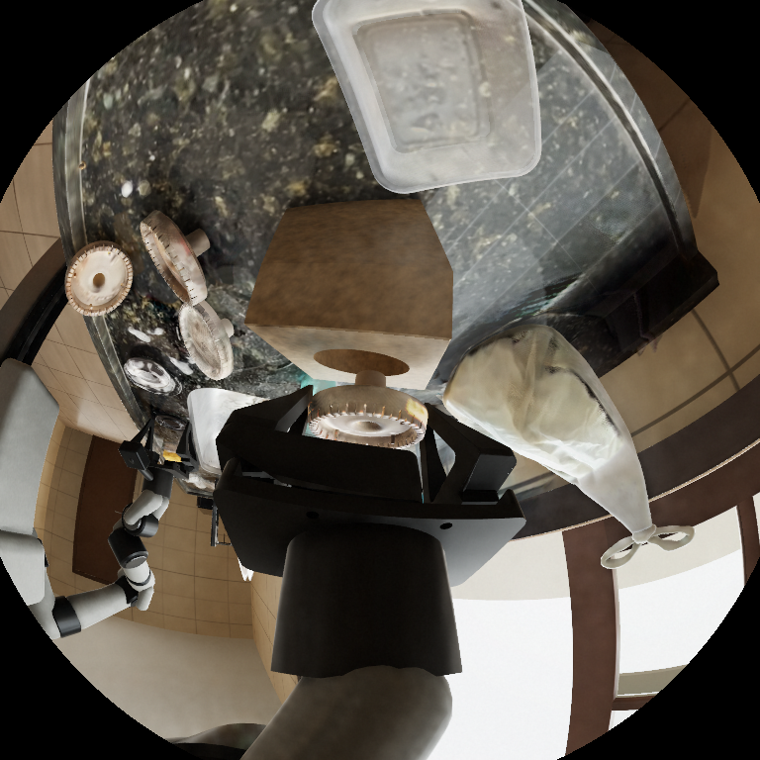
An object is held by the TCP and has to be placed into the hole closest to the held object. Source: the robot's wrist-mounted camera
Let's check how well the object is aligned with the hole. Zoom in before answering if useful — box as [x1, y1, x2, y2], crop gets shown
[260, 260, 500, 500]
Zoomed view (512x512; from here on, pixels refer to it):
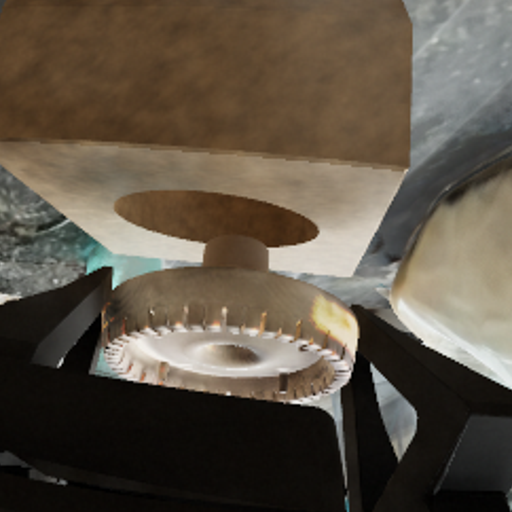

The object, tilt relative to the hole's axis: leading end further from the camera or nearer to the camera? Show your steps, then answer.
If it were straight, the object would be seen about 78° from end-on
It's seen about 60° from end-on
Its back end leans 78 - 60 = 18° nearer to the camera, so its leading end points further from the camera
So: further

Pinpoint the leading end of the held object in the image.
(236, 250)

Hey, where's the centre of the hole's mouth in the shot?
(215, 222)

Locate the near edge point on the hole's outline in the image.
(217, 192)

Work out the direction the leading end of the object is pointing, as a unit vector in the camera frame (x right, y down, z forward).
[0.06, -0.87, 0.49]

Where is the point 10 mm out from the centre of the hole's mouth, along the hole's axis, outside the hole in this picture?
(211, 256)

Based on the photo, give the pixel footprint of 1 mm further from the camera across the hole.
0.8

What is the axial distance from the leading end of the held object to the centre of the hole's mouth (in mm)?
7.2

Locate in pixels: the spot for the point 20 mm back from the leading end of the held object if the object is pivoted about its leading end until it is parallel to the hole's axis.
(228, 318)

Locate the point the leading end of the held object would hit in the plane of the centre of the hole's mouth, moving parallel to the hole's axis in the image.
(239, 226)
